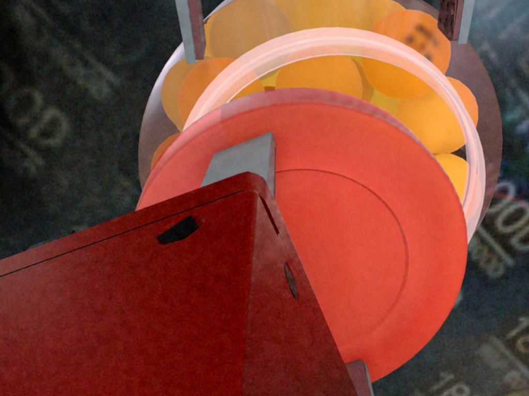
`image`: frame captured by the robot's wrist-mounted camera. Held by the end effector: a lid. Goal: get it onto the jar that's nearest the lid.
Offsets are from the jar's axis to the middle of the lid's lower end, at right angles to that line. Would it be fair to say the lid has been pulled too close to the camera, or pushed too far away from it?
pushed
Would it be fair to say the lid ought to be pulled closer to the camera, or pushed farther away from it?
pulled
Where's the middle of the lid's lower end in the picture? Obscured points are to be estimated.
(294, 244)
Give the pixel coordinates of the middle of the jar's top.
(332, 202)
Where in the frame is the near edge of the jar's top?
(295, 49)
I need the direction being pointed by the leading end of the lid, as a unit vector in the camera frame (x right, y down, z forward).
[-0.03, -0.40, 0.92]
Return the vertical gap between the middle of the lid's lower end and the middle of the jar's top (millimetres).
4 mm
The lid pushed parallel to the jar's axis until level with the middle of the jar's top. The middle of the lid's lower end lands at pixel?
(293, 239)
